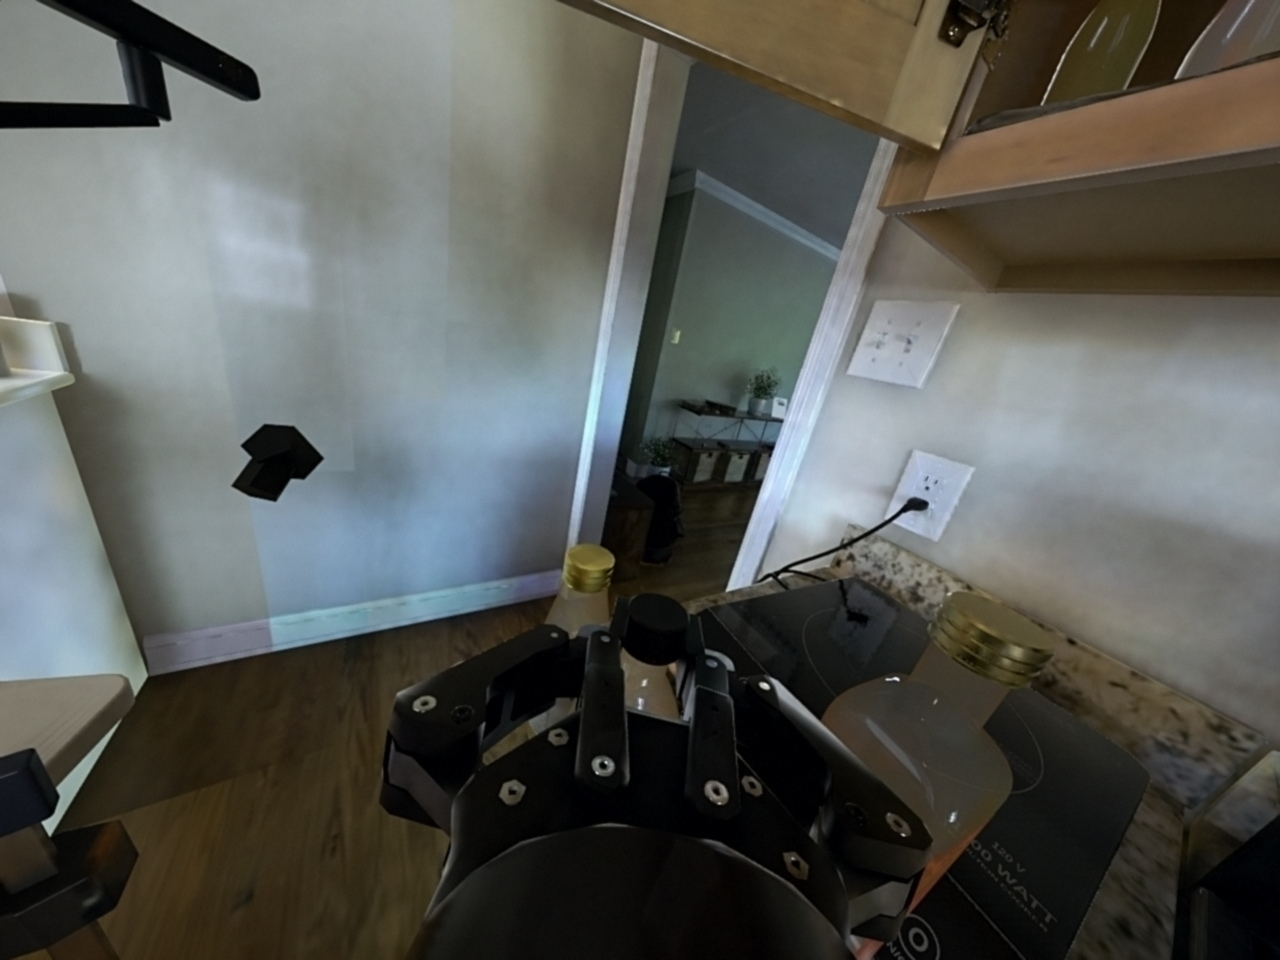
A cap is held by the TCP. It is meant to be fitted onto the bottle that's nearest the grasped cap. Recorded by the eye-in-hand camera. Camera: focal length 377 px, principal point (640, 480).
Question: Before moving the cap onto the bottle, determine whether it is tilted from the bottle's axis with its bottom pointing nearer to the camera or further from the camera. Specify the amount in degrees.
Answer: 5 degrees nearer

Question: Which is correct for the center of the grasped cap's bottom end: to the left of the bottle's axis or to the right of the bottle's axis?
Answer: right

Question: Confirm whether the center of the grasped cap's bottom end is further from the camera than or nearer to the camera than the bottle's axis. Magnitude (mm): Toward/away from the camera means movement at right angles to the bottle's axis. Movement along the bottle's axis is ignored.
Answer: 3.5 mm nearer

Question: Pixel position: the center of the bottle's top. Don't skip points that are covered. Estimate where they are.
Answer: (647, 644)

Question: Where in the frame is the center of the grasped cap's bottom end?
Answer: (651, 642)

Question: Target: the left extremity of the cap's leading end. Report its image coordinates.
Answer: (621, 633)

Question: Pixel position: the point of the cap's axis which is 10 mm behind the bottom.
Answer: (655, 625)

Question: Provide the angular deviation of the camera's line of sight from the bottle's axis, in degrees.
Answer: 47

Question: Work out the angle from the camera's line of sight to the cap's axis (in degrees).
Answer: 53

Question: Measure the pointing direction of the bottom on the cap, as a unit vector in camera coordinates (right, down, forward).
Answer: [-0.20, 0.95, 0.25]

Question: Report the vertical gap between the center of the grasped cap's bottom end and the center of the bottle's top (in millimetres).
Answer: 4.6

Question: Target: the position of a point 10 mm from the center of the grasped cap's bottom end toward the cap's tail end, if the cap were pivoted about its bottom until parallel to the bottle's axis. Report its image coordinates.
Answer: (655, 626)

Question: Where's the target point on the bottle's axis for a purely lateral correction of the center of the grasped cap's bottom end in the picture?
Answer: (649, 636)

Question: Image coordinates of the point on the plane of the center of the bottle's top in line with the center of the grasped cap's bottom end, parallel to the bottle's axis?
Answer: (649, 650)
